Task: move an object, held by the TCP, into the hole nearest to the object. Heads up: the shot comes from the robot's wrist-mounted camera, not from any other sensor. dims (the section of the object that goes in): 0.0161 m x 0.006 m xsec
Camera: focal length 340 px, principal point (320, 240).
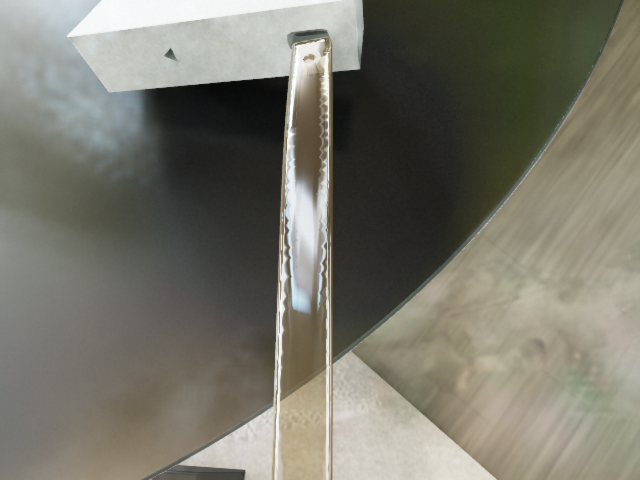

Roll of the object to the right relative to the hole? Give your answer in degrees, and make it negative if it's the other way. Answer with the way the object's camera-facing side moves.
-2
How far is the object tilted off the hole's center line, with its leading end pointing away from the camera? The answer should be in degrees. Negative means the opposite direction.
-2
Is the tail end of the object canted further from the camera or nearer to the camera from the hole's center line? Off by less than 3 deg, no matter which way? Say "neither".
neither
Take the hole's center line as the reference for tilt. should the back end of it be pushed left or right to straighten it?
left
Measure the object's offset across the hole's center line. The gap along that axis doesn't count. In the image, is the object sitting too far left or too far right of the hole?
Right
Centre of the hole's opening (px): (308, 39)
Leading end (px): (312, 44)
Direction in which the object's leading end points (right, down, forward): [0.01, -0.88, 0.47]
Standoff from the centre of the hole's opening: 1.9 mm
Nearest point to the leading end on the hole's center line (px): (307, 42)
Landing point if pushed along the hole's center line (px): (312, 41)
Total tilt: 7 deg
